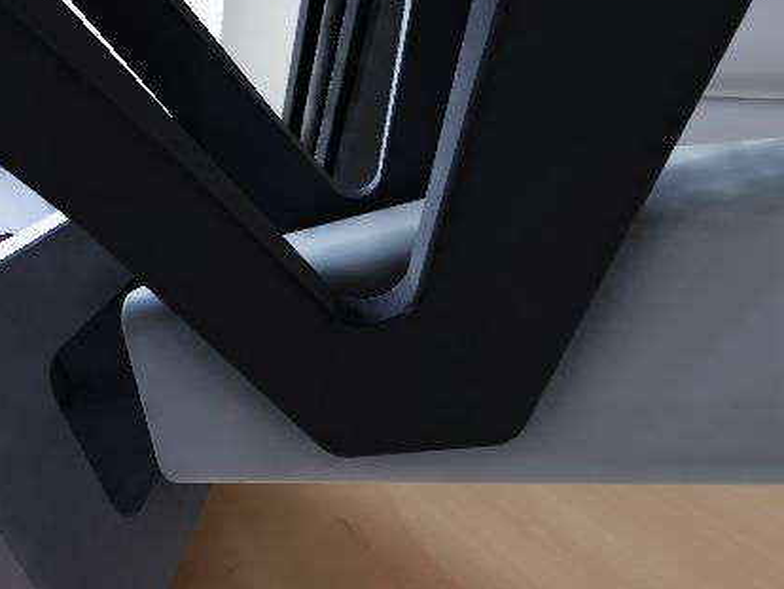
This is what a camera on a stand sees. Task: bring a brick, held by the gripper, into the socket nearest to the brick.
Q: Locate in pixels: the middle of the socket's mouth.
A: (147, 371)
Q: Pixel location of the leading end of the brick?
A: (186, 352)
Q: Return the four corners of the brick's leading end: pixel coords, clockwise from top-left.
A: (109, 300), (203, 254), (233, 384), (162, 496)
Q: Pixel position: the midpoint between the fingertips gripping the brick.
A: (397, 346)
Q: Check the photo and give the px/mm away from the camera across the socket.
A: 3.5
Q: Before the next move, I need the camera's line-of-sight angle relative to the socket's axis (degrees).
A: 59°
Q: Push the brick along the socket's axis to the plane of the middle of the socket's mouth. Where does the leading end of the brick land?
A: (154, 359)
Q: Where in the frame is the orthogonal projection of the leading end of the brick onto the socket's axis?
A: (180, 366)
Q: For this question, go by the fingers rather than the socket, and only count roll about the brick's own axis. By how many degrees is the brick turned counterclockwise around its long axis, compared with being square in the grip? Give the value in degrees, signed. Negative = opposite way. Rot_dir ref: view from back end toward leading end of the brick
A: -11
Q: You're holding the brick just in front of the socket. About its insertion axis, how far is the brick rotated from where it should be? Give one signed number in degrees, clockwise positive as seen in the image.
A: +11°
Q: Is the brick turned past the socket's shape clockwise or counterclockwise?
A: clockwise
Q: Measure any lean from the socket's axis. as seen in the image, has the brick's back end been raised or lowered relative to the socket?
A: it's been lowered.
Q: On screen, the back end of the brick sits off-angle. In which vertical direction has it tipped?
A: Down
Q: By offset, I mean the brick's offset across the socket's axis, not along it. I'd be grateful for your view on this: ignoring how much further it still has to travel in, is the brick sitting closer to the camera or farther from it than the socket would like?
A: farther
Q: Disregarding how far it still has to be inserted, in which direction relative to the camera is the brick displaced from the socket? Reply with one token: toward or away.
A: away
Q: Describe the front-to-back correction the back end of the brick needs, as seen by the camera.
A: Leaning toward the camera
